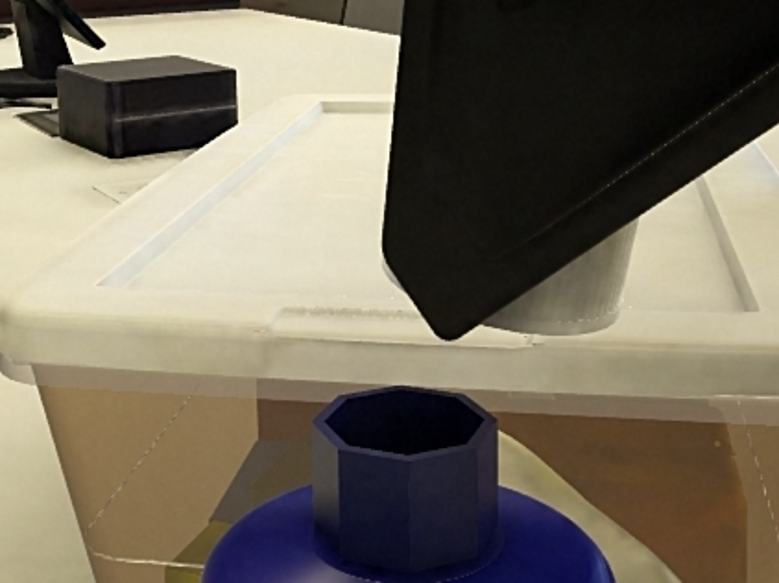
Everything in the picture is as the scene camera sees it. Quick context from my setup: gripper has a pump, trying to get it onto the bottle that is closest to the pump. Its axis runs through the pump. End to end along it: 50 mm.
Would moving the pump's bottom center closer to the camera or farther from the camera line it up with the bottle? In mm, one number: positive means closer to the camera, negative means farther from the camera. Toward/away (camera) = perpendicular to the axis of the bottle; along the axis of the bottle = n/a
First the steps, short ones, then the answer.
Bottom at (499, 283), bottle at (404, 420)
Gap along the axis ≈ 17.7 mm
Pushed straight on, it lands at (500, 430)
Its miss has a component of 8.2 px closer to the camera
Scale that way ≈ 3.47 px/mm
Offset = 8.2 / 3.47 = 2.4 mm
Final answer: -2.4
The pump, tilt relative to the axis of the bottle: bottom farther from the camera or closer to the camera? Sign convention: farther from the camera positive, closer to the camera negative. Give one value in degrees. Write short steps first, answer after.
If it were straight, the pump would be seen about 73° from end-on
It's seen about 70° from end-on
Its rear end leans 73 - 70 = 3° closer to the camera, so its bottom points farther from the camera
Final answer: 3
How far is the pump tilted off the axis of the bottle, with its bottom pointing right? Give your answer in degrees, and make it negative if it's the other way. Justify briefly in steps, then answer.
Bottom at (499, 283)
10 mm back along its center line: (515, 202)
If it were straight, that would be at (499, 199)
The difference has a component of 16.4 px right
At about 8.83 px/mm, that's 16.4 / 8.83 = 1.9 mm
Its rear end leans asin(1.9 / 10) = 11° that way, so its bottom points left
Final answer: -11
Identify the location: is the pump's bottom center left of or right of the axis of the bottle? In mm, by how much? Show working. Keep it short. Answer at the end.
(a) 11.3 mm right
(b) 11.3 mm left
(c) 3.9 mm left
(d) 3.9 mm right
Bottom at (499, 283), bottle at (404, 420)
Gap along the axis ≈ 17.7 mm
Pushed straight on, it lands at (500, 430)
Its miss has a component of 95.7 px right
Scale that way ≈ 8.49 px/mm
Offset = 95.7 / 8.49 = 11.3 mm
Final answer: a
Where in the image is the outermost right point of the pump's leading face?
(619, 306)
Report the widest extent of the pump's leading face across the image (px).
245
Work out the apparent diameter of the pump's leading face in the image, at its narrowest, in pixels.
83
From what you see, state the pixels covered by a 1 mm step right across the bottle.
8.4
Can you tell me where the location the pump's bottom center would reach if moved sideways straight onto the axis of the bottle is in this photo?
(402, 276)
